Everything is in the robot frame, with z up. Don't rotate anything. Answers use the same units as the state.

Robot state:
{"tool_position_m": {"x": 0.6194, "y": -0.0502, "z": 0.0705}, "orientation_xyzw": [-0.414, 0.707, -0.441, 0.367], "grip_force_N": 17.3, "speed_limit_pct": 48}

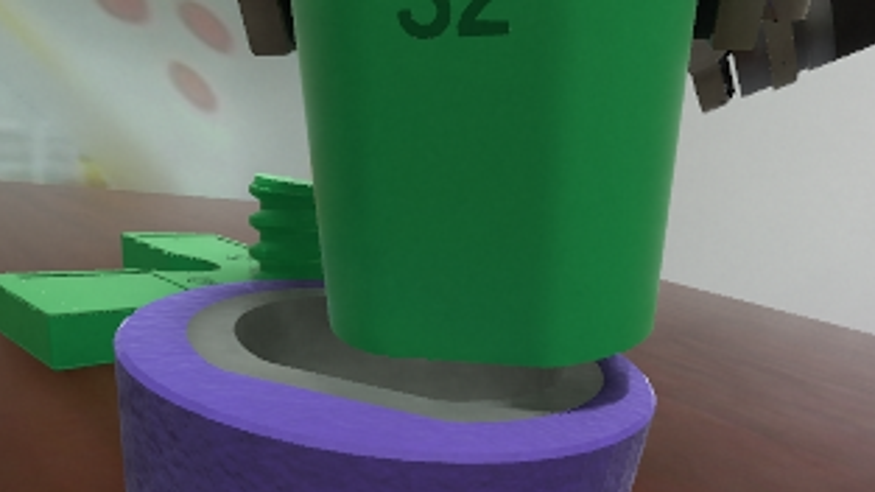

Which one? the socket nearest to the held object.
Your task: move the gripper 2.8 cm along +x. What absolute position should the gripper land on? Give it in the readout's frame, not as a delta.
{"x": 0.6474, "y": -0.0502, "z": 0.0705}
